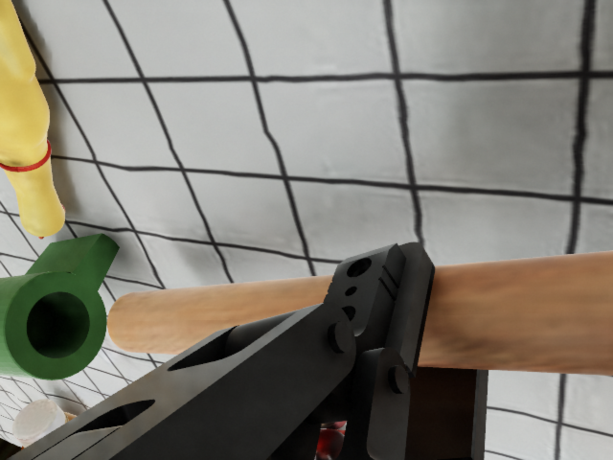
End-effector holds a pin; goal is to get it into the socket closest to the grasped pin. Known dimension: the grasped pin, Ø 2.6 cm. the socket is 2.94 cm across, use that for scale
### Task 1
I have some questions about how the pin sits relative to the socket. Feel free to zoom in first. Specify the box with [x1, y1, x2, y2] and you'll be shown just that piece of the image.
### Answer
[0, 120, 340, 460]
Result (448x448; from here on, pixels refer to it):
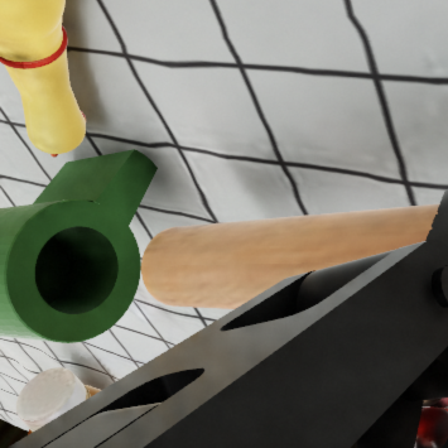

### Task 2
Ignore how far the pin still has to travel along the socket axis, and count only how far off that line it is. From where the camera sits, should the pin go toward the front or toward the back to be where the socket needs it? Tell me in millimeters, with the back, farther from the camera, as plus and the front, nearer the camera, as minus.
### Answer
-17 mm

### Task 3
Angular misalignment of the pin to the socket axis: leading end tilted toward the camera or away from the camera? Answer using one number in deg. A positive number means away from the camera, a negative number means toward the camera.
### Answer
6

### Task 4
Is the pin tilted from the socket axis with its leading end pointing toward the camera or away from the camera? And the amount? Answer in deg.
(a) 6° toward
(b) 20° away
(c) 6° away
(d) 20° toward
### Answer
c
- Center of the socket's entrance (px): (78, 269)
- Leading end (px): (176, 266)
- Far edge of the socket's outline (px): (118, 269)
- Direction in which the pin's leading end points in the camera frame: [-0.71, 0.12, 0.70]
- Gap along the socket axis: 31 mm
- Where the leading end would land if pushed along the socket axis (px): (125, 267)
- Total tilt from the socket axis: 6°
